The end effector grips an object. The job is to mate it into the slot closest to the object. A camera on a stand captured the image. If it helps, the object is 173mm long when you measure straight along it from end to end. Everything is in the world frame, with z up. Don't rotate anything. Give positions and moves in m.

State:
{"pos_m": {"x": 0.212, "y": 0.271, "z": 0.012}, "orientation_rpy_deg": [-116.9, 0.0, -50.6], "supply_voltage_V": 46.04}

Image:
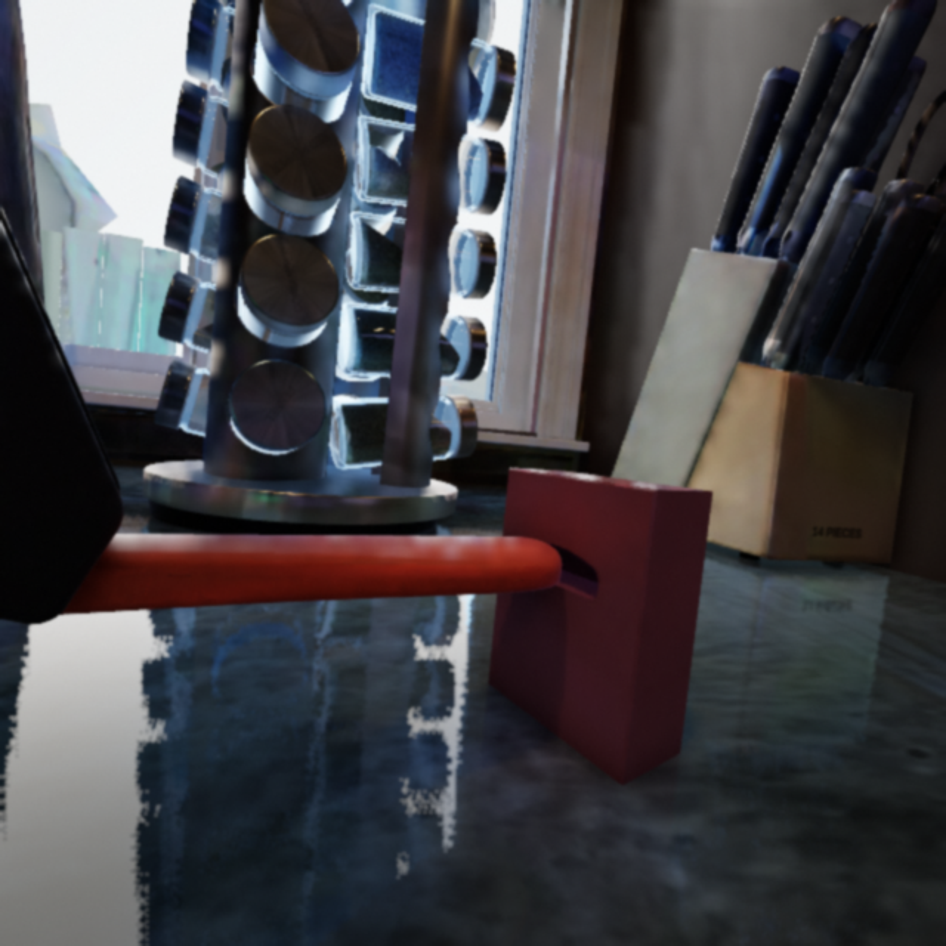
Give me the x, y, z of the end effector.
{"x": 0.212, "y": 0.271, "z": 0.012}
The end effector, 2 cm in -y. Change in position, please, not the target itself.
{"x": 0.000, "y": -0.020, "z": 0.000}
